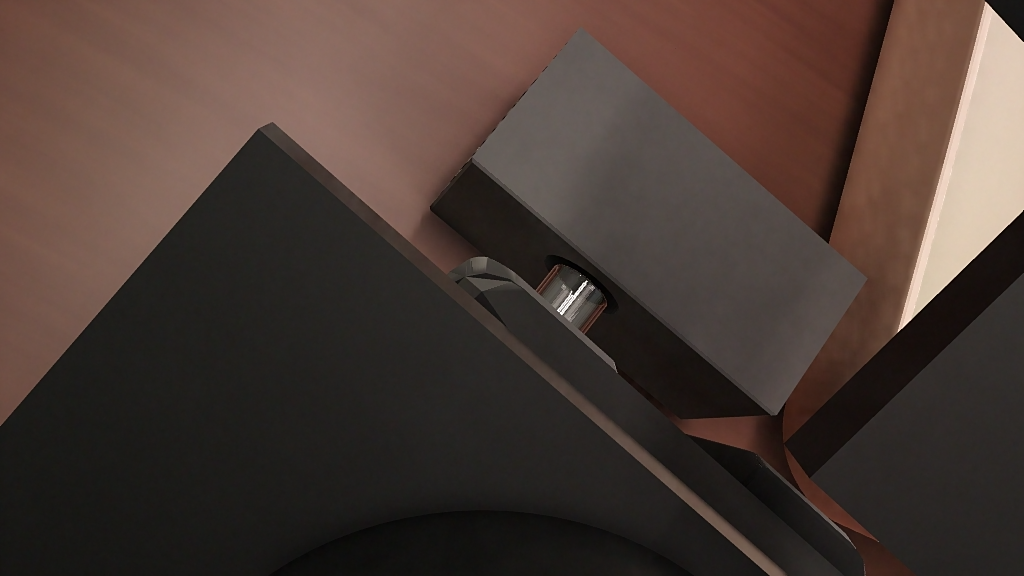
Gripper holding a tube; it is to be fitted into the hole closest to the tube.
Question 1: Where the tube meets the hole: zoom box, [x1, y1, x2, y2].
[520, 210, 650, 340]
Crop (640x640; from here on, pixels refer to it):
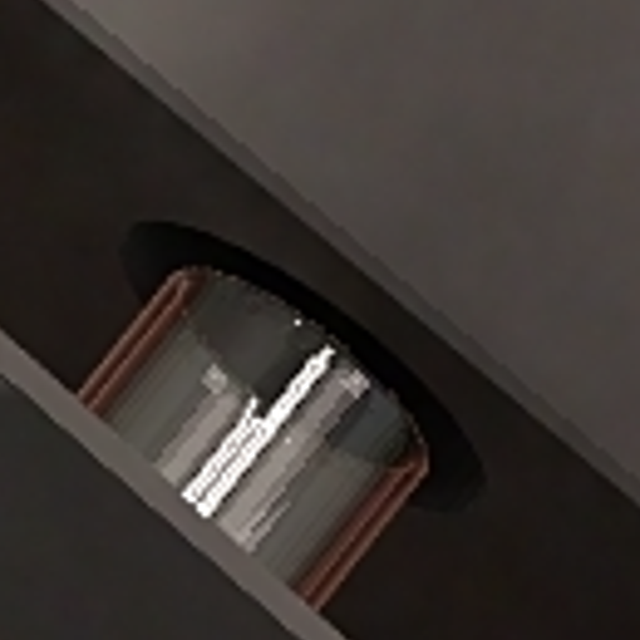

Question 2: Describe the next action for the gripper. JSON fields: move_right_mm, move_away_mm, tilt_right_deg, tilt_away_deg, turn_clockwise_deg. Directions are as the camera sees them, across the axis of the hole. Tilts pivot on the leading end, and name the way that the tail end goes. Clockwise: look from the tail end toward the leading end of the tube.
{"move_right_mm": -0.1, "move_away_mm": 0.2, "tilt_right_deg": 1, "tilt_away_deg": 0, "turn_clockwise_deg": 0}
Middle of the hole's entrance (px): (300, 368)
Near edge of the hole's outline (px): (343, 311)

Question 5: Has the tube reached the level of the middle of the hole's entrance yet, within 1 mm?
Yes
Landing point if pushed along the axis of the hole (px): (302, 368)
